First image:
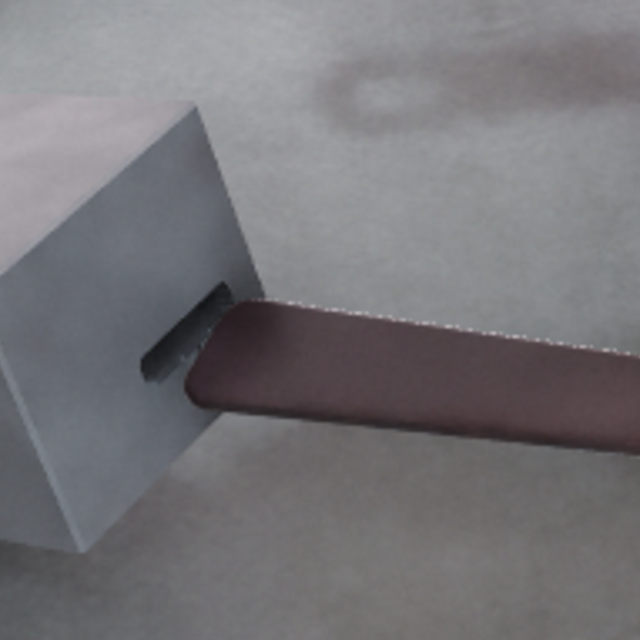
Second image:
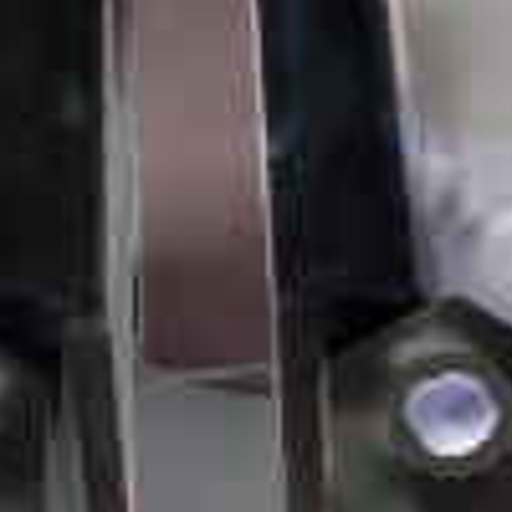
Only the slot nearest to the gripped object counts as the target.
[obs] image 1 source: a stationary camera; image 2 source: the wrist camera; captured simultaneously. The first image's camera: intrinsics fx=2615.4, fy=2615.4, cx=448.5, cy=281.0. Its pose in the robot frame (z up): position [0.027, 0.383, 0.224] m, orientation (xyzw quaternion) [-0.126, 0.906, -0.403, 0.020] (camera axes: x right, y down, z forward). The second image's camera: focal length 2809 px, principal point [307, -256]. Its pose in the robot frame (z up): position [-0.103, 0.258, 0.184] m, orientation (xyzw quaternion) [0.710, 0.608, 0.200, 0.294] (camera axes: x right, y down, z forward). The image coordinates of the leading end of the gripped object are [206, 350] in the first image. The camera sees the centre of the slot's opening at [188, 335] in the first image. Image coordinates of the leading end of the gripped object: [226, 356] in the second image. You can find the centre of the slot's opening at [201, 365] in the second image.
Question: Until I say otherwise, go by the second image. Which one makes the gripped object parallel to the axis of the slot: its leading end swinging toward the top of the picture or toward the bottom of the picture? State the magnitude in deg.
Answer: 6 deg up
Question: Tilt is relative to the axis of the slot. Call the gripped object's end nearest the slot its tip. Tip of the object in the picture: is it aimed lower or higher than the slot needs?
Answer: lower
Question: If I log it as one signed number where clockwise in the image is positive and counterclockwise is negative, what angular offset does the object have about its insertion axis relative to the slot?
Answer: -12°
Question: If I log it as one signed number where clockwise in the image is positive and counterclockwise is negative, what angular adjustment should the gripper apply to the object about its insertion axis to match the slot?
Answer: 12°
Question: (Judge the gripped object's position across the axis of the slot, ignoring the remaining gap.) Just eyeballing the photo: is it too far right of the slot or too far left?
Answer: It's too far right.
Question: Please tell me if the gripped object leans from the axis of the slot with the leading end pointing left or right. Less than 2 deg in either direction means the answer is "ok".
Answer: right
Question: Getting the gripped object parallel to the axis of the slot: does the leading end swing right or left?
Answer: left
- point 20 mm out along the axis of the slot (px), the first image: [346, 352]
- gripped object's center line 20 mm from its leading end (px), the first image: [381, 372]
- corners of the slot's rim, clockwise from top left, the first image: [137, 361], [225, 277], [237, 309], [150, 394]
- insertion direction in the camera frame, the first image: [-0.81, -0.07, 0.58]
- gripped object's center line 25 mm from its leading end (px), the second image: [215, 249]
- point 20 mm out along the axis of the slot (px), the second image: [211, 307]
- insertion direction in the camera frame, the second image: [-0.07, 0.43, 0.90]
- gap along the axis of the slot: 3.7 mm
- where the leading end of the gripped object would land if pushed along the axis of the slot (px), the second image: [224, 366]
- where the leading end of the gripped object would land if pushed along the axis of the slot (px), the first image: [177, 347]
